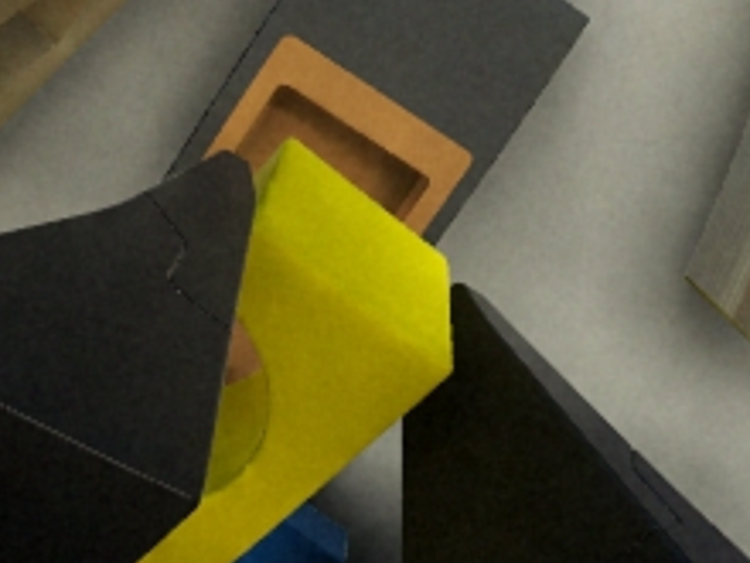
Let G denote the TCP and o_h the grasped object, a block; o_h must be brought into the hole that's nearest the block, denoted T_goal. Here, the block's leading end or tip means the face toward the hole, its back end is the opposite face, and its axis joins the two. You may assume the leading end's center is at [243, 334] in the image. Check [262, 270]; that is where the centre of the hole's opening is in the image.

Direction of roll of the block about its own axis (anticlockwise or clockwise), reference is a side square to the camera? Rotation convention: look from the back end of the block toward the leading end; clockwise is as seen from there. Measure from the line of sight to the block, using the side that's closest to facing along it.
Clockwise
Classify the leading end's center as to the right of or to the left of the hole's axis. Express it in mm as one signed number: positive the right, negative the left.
0.2
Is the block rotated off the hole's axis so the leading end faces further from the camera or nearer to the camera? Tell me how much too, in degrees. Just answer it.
Nearer, 8.9 degrees
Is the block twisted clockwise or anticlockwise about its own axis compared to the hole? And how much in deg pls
Clockwise, 6.2 degrees
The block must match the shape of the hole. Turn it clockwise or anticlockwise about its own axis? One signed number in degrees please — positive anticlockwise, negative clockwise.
6.2
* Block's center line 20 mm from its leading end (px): [220, 410]
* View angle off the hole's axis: 19.5 degrees
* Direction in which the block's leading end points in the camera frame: [0.09, -0.28, 0.96]
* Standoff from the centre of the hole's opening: 30.9 mm
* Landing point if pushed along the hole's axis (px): [263, 270]
